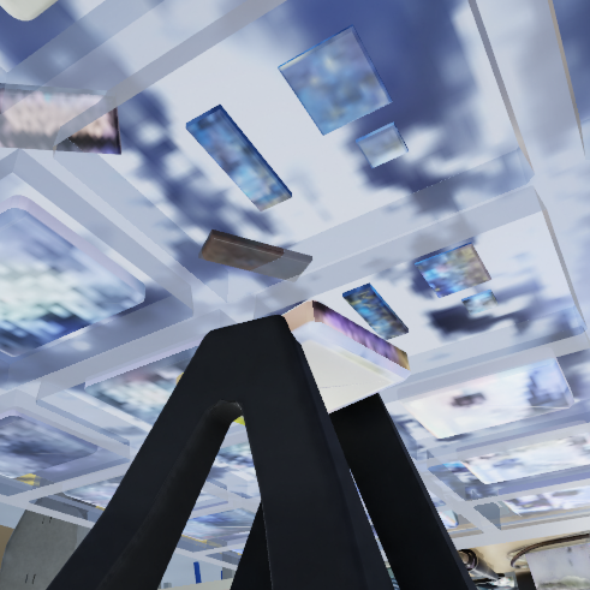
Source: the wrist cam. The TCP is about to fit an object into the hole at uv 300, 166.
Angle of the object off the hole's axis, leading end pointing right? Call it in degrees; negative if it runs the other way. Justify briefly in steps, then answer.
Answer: Leading end at [289, 363]
10 mm back along its center line: [295, 415]
If it were straight, that would be at [292, 415]
The difference has a component of 2.1 px right
At about 6.01 px/mm, that's 2.1 / 6.01 = 0.3 mm
Its tail end leans asin(0.3 / 10) = 2° that way, so its leading end points left
So: -2
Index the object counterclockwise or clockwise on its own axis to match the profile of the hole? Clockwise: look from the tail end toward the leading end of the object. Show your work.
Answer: Across its leading end, its midline runs from [226, 396] to [365, 324]
Matched to the hole, that would run from [214, 390] to [376, 333]
So it's rolled about 12° counterclockwise
So: clockwise
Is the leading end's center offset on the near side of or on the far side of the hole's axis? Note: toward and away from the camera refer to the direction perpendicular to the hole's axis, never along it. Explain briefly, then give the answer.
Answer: Leading end at [289, 363], hole at [300, 166]
Gap along the axis ≈ 3.1 mm
Pushed straight in, it lands at [289, 348]
Its miss has a component of 173.7 px to the far side
Scale that way ≈ 4.14 px/mm
Offset = 173.7 / 4.14 = 42.0 mm
So: far side
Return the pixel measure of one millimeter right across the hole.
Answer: 8.5
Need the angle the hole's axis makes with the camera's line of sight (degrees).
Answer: 44
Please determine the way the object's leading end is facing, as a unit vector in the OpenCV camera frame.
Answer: [-0.06, -0.89, 0.46]
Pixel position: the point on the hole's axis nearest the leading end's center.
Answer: [302, 185]
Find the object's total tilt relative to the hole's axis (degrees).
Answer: 2
